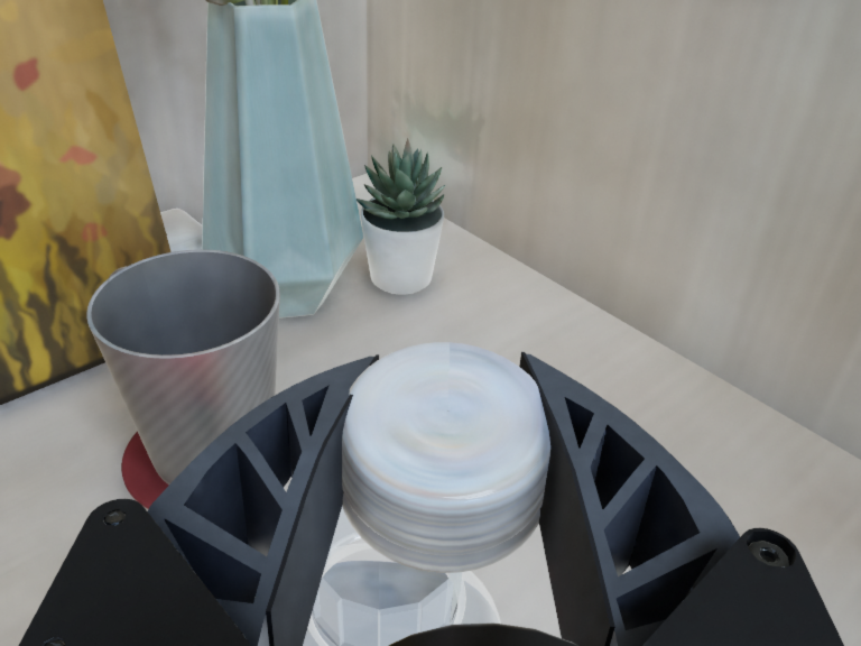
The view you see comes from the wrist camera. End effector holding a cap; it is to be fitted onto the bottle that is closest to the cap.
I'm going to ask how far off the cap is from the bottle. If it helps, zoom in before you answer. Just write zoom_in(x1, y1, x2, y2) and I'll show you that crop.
zoom_in(250, 196, 700, 646)
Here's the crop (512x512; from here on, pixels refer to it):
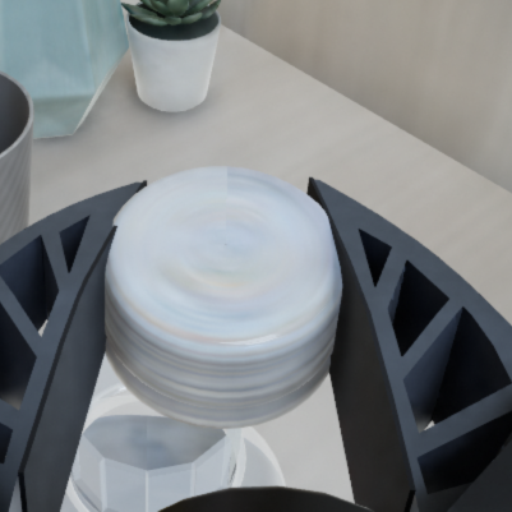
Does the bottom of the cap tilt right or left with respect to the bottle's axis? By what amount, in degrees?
0°
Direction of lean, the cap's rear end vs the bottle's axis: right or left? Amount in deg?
0°
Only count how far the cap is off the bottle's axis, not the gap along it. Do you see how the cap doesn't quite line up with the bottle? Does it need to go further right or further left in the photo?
It needs to go further left.
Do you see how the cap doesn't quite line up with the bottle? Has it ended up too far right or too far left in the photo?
It's ended up too far right.
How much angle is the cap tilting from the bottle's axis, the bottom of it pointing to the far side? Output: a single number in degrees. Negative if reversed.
5
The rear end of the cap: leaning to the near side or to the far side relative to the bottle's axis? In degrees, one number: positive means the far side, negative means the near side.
-5
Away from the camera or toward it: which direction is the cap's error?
Toward the camera.
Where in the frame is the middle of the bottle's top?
(154, 396)
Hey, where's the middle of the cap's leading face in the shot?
(219, 324)
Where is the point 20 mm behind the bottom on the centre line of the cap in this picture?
(225, 247)
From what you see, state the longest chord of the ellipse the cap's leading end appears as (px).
237 px
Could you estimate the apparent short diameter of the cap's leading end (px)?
194 px
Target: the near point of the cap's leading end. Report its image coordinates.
(219, 431)
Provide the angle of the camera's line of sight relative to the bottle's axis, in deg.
37°
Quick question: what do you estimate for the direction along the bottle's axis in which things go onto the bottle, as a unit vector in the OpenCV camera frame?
[-0.04, 0.80, 0.60]
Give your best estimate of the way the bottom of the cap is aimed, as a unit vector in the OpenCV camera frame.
[-0.04, 0.74, 0.67]
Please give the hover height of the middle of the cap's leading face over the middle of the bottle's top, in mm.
27.0 mm
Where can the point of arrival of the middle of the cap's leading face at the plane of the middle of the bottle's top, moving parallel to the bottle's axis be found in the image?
(212, 418)
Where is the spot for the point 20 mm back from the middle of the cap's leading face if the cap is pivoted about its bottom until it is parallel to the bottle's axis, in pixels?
(225, 240)
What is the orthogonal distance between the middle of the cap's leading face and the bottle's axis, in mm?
12.4 mm
